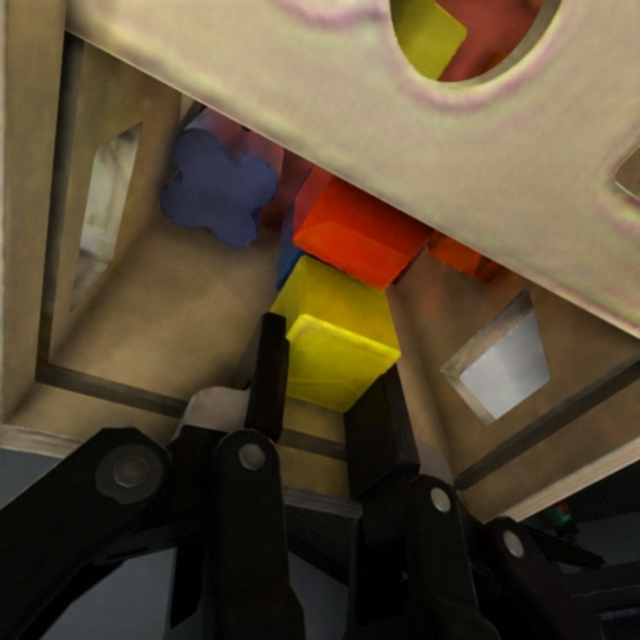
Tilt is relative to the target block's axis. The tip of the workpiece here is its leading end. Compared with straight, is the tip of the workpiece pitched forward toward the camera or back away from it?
The tip is pitched forward toward the camera.
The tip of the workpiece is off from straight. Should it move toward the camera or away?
away
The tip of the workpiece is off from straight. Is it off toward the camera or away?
toward
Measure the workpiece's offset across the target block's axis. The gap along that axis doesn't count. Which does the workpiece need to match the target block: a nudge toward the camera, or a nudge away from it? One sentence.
It needs a nudge toward the camera.
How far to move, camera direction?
2.3 mm toward the camera.
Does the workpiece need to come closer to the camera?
Yes.
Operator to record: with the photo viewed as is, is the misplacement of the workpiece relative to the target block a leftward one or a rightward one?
Leftward
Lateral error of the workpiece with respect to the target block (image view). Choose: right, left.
Left
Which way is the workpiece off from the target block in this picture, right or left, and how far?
Left, 2.8 mm
